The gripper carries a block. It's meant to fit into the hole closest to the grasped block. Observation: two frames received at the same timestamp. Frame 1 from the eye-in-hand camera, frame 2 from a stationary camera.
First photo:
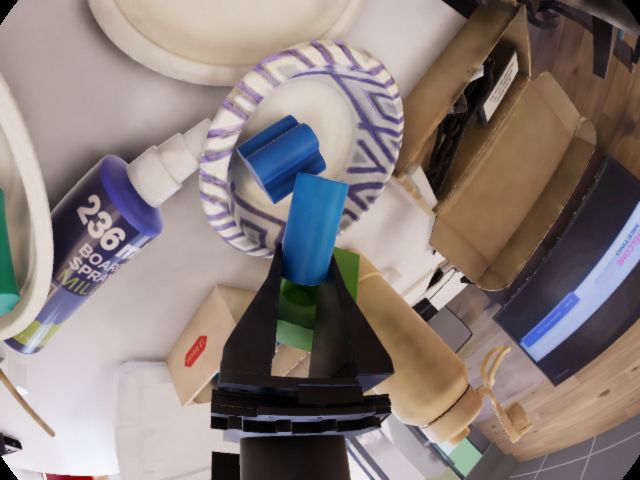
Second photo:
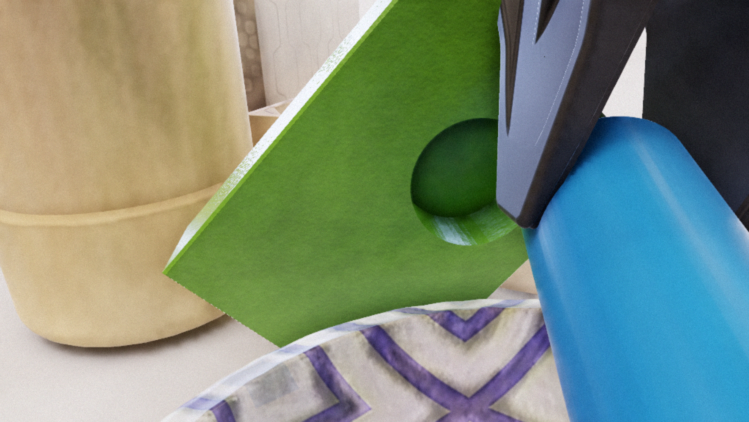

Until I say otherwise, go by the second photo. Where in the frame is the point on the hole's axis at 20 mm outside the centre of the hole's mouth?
(506, 217)

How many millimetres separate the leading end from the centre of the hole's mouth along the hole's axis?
28.2 mm

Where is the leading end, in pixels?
(597, 187)

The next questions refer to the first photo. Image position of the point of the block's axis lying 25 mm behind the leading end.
(310, 235)

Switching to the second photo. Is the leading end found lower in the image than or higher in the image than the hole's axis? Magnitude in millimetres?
8.6 mm higher

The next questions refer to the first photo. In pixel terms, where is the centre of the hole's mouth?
(302, 289)

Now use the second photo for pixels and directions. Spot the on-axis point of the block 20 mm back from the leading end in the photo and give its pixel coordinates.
(634, 268)

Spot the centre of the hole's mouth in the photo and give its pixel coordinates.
(476, 184)

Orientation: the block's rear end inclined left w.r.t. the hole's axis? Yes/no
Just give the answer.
yes

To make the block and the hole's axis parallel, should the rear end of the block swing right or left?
right

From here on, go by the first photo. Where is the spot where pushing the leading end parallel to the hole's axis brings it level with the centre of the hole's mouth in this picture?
(291, 303)

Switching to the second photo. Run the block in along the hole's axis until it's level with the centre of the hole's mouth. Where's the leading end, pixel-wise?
(534, 147)

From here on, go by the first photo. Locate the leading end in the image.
(301, 274)

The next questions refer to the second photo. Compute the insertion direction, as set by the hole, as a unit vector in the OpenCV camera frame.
[-0.12, -0.37, 0.92]

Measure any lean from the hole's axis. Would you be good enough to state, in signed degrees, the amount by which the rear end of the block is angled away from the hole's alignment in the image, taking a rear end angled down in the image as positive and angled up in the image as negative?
+18°

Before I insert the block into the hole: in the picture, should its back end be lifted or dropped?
Lifted

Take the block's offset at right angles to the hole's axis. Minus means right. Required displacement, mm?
13.1 mm

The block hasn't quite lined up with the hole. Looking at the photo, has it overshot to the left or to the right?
It has overshot to the right.

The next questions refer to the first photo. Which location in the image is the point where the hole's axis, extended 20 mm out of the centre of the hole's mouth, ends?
(309, 269)
